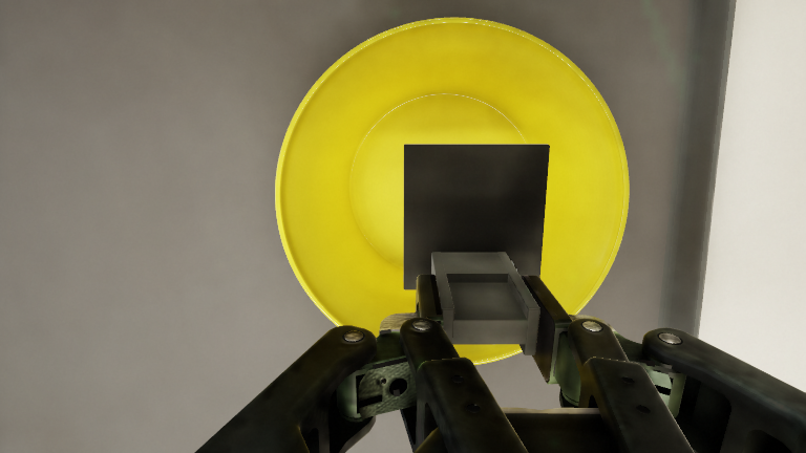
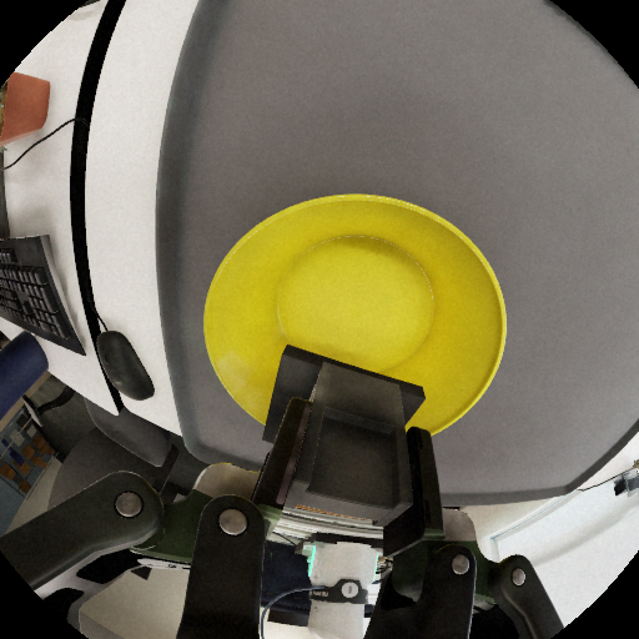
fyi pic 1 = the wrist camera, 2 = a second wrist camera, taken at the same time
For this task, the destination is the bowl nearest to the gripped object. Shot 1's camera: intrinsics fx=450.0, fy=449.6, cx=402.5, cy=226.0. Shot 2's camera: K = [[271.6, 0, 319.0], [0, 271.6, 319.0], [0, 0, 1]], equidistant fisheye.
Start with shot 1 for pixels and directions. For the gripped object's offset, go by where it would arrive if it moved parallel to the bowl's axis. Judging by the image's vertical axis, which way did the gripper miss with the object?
Up

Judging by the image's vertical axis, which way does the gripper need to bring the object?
Down

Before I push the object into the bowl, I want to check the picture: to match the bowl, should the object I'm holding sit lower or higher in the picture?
lower

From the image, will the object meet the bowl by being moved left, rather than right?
Yes

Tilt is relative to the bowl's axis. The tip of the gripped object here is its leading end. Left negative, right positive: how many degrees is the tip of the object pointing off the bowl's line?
-3°

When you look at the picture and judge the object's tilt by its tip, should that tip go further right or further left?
The tip should go further right.

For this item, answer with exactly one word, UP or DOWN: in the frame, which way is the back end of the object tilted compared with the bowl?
DOWN
